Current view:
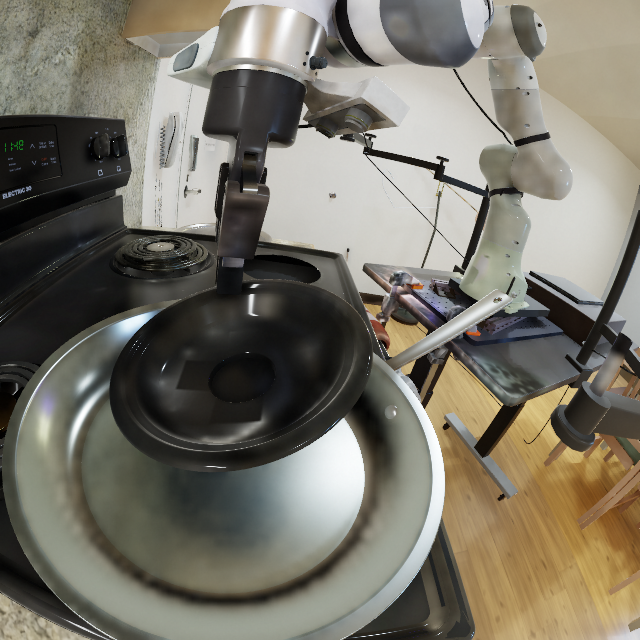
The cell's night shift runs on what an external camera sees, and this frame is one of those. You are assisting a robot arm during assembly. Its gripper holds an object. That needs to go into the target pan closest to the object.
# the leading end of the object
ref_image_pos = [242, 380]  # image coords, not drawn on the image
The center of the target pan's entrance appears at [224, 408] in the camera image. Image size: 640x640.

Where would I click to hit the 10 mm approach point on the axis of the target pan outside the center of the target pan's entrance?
[224, 398]
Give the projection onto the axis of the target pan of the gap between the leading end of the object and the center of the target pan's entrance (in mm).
8.5 mm
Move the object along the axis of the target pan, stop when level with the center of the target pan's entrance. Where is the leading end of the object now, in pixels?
[242, 389]
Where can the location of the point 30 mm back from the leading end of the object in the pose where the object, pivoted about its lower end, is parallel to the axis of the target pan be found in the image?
[244, 346]
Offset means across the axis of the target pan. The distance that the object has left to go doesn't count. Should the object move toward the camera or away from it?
toward
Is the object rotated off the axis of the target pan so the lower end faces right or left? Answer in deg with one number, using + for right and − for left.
+15
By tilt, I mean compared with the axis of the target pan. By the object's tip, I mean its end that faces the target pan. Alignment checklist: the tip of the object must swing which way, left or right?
left
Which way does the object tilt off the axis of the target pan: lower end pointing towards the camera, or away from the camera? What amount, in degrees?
Away, 2°
